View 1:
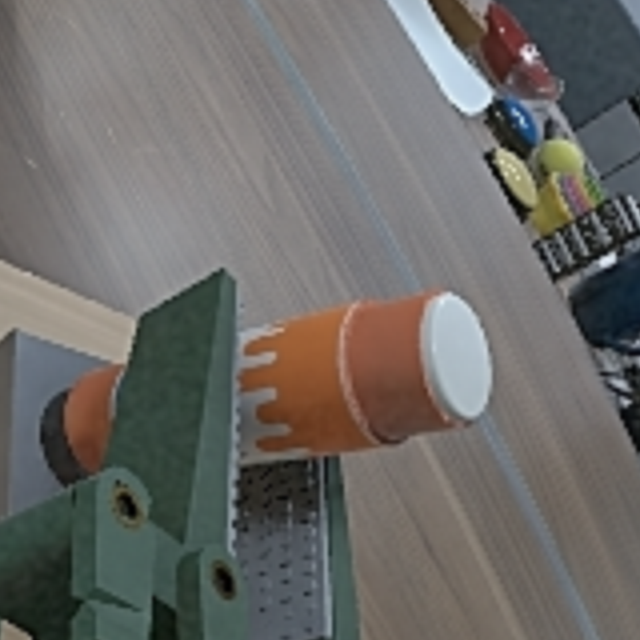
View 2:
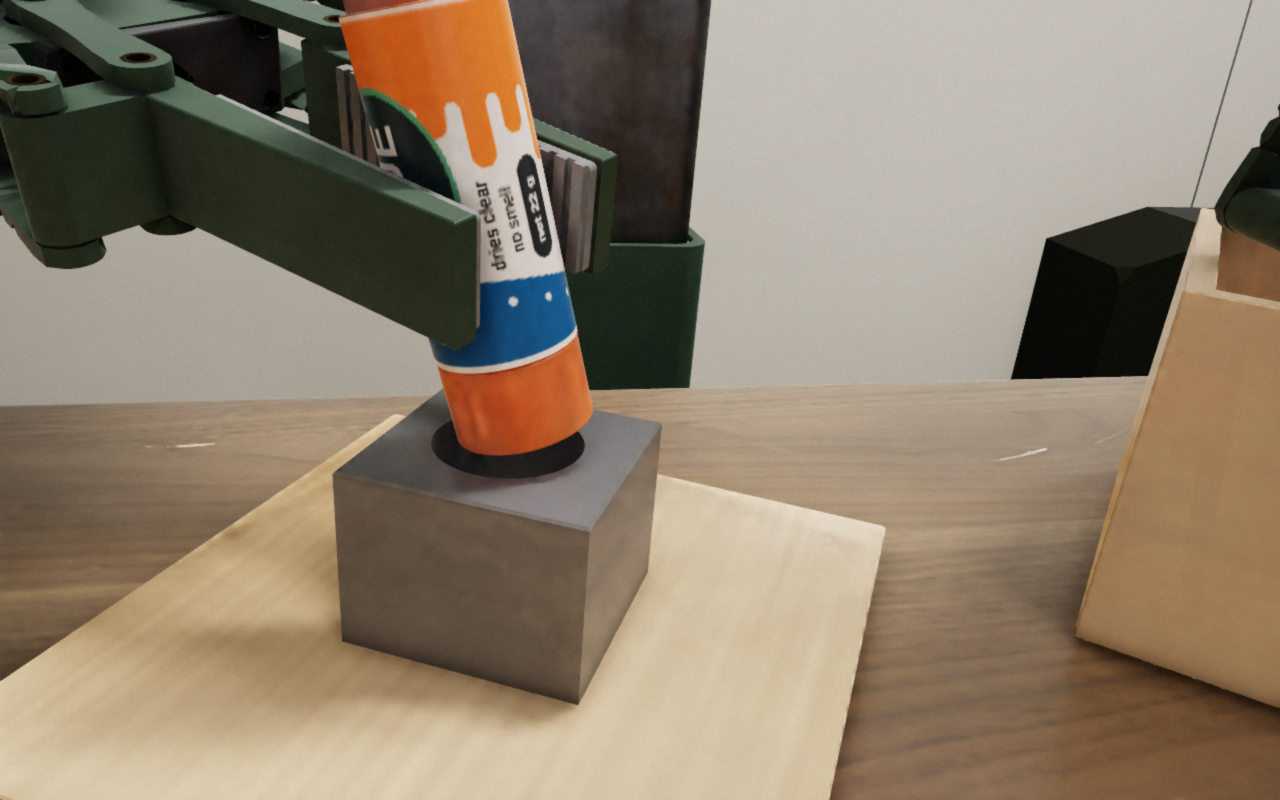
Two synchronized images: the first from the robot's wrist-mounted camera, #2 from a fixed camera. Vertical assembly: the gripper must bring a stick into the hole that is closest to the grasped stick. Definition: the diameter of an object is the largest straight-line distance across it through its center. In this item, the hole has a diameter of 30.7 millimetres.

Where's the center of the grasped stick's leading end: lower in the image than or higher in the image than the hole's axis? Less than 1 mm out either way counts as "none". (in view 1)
Higher
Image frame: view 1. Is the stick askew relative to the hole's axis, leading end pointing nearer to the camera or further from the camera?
Further
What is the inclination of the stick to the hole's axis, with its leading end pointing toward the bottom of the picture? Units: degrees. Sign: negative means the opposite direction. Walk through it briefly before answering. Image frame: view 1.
Leading end at [108, 424]
50 mm back along its center line: [267, 395]
If it were straight, that would be at [252, 337]
The difference has a component of 57.1 px toward the bottom of the picture
At about 4.88 px/mm, that's 57.1 / 4.88 = 11.7 mm
Its rear end leans asin(11.7 / 50) = 14° that way, so its leading end points toward the top of the picture
So: -14
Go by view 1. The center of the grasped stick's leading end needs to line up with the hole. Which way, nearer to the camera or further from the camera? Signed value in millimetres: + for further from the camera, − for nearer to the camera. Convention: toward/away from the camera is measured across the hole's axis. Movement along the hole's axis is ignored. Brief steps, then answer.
View 1: leading end at [108, 424], hole at [92, 445]
View 2: leading end at [525, 422], hole at [508, 441]
Let g be the gap along the axis, d the offset away from view 1's camera, and s the offset downward in view 1
s ≈ -2.6 mm
In view 1 it looks 5.9 mm out along the axis: 0.67 g + 0.74 d + 0.01 s = 5.9
In view 2 it looks 3.9 mm out along the axis: 0.89 g - 0.43 d - 0.11 s = 3.9
Solving: g = 5.5 mm, d = 3.0 mm
So: -3.0
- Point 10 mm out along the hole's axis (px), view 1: [117, 431]
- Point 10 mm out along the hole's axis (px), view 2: [509, 396]
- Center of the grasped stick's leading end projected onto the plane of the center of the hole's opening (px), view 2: [524, 447]
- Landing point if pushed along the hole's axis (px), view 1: [95, 432]
